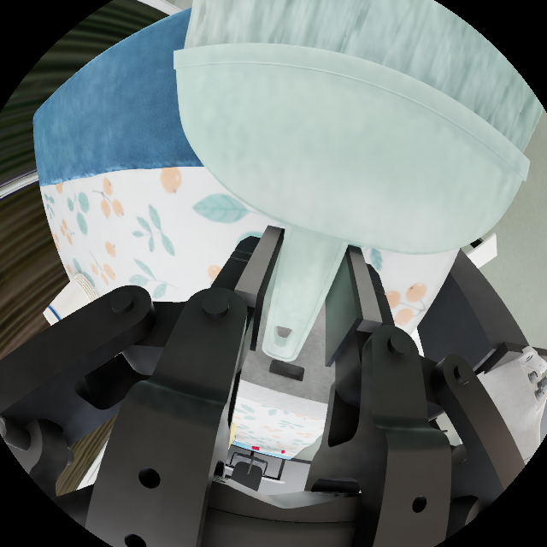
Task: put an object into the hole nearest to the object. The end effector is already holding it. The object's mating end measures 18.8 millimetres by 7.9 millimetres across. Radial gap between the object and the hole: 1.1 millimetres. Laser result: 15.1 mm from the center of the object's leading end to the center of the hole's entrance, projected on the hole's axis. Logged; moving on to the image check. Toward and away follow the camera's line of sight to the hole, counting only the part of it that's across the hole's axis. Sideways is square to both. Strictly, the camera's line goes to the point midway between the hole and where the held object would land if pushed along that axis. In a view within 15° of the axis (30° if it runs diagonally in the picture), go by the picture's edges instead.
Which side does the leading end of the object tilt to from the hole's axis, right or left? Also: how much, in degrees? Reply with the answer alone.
1 degree left
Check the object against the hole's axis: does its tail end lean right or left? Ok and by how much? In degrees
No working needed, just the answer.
1 degree right
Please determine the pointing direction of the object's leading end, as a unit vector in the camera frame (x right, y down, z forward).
[-0.17, 0.76, 0.63]
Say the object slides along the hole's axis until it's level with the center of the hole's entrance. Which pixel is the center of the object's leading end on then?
(273, 366)
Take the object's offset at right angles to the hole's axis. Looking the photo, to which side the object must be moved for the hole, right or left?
Right
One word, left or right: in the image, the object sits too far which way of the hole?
left
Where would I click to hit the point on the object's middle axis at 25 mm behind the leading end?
(289, 327)
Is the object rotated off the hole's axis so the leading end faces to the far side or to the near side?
far side
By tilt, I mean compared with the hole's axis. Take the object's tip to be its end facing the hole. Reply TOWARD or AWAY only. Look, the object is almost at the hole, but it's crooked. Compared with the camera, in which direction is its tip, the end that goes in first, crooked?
AWAY
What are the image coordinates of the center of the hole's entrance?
(287, 370)
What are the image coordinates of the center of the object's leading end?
(278, 353)
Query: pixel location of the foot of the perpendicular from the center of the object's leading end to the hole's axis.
(293, 357)
